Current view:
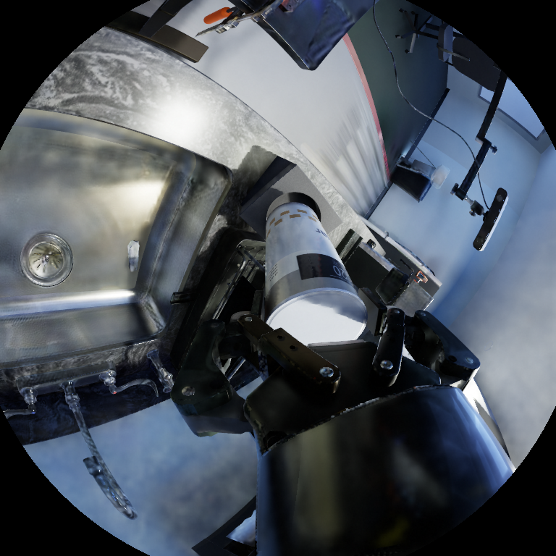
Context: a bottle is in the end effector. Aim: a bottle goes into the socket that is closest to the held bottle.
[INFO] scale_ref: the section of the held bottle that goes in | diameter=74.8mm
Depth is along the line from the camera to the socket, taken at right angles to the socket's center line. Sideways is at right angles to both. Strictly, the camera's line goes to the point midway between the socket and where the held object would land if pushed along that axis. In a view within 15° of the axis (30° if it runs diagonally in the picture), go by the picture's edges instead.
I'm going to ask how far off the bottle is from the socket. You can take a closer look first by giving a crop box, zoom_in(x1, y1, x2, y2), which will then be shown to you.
zoom_in(160, 120, 390, 350)
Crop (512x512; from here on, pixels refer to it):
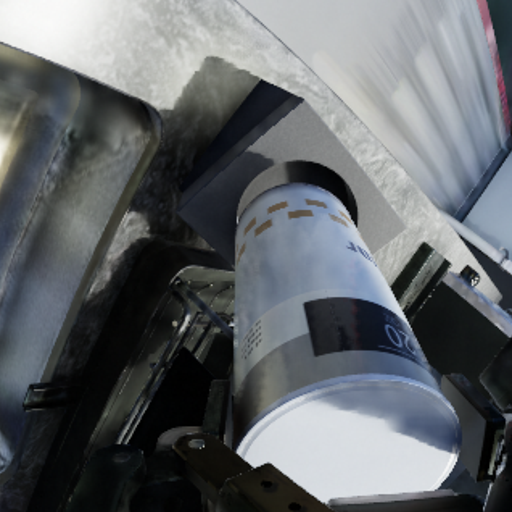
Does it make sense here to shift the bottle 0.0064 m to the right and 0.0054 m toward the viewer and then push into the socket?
No. Tilt the bottle's tail end 3° toward the viewer, pivoting on its leading end. Then make that move, and push it straight in.
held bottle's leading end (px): (294, 239)
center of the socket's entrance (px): (298, 220)
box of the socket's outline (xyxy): [236, 160, 357, 276]
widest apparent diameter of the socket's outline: 122 px
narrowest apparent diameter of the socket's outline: 114 px
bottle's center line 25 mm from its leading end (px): (299, 257)
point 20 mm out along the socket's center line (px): (302, 230)
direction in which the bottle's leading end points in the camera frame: [-0.04, -0.60, 0.80]
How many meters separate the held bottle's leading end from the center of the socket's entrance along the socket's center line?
Unclear at this size: about 0.0000 to 0.0230 m. A closer look would help.
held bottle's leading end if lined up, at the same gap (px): (301, 228)
